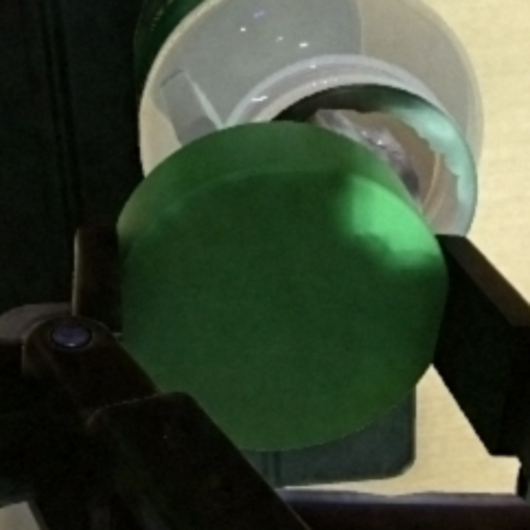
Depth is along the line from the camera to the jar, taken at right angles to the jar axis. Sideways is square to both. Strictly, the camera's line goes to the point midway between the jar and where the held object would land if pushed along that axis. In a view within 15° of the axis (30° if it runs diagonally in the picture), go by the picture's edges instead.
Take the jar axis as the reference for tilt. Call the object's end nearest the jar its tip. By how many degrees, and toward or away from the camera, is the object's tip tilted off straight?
4 degrees, toward the camera.
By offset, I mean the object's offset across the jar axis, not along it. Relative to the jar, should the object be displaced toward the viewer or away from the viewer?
Toward the viewer
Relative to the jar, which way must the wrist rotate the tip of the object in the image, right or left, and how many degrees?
Left, 2 degrees
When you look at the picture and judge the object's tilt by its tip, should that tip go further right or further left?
The tip should go further left.
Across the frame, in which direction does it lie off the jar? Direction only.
left
